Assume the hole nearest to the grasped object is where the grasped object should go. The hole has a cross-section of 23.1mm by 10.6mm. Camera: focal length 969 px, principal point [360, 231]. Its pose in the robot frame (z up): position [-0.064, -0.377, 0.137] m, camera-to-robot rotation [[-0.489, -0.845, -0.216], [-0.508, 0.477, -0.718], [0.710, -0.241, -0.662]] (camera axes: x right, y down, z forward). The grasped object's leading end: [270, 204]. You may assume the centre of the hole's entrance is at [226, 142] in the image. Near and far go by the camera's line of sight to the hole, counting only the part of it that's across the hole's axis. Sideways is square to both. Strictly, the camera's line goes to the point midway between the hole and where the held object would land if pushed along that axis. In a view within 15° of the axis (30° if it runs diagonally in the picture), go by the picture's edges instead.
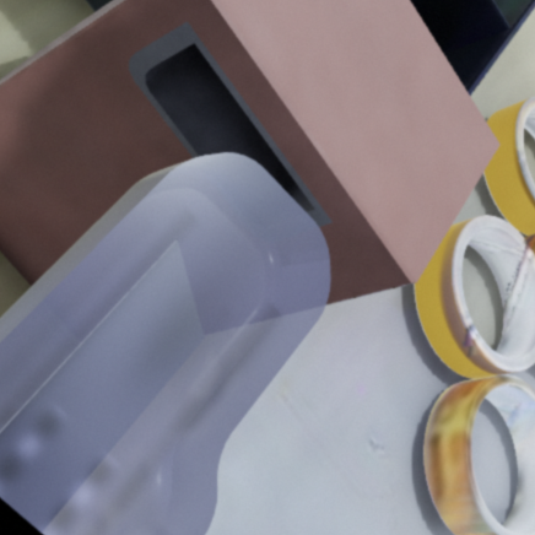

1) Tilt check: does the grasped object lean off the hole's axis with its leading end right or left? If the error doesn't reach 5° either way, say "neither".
neither

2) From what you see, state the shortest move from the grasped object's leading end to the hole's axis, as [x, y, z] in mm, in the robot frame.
[6.4, 1.0, -6.8]
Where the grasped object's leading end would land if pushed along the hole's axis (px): [299, 170]

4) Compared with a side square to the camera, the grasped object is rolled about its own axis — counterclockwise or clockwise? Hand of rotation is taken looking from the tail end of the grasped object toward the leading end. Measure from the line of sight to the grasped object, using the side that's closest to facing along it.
Clockwise
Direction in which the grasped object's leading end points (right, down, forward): [0.53, -0.68, 0.50]

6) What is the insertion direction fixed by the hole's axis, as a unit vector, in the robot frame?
[0.16, -0.99, 0.00]
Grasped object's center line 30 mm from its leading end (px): [82, 420]

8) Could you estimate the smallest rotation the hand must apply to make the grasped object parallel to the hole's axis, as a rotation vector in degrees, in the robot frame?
[12, 2, -3]
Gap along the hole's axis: 6.6 mm
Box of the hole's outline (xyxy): [137, 43, 315, 229]

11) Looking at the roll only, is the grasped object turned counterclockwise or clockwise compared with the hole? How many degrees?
Counterclockwise, 1.3°

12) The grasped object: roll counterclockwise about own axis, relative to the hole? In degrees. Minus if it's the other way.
1.3
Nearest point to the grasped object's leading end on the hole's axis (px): [195, 175]

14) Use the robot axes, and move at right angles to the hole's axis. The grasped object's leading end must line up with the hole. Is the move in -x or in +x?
+x

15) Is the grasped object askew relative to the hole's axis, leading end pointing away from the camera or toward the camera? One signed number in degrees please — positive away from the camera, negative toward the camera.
-12.6

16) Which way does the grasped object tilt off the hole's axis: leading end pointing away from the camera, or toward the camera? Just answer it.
Toward
